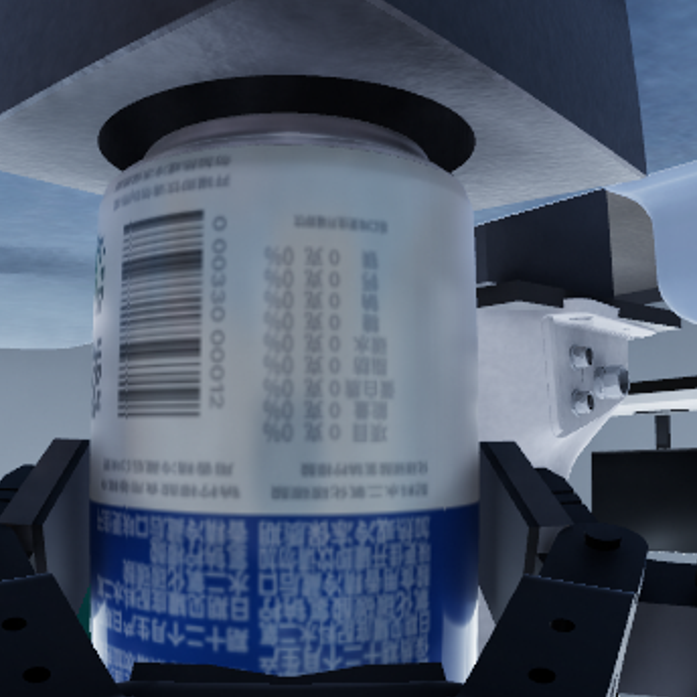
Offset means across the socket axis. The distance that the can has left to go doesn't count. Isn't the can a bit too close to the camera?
Yes
